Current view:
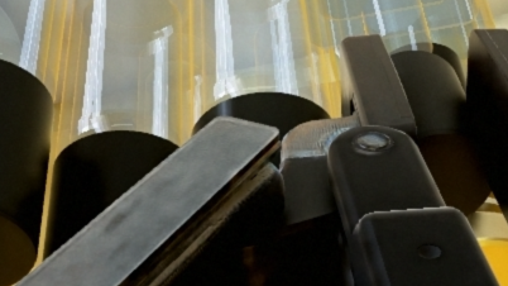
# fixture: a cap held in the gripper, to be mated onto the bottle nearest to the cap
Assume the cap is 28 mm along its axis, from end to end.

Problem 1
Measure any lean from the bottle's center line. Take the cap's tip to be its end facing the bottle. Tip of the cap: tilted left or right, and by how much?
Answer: Left by 4°
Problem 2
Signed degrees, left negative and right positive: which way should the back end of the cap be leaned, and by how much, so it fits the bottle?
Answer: -4°
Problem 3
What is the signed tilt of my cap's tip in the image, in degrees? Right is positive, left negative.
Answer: -4°
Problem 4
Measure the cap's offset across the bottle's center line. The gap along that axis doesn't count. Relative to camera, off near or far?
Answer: Far
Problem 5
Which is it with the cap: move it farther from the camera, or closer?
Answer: Move it closer to the camera, 2.4 mm.
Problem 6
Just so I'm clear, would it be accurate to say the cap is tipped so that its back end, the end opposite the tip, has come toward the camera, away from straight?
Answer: Yes
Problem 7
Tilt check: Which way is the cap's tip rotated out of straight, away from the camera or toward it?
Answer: The tip is rotated 17° away from the camera.
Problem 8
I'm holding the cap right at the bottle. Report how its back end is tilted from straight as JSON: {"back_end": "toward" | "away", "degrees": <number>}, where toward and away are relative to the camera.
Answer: {"back_end": "toward", "degrees": 17}
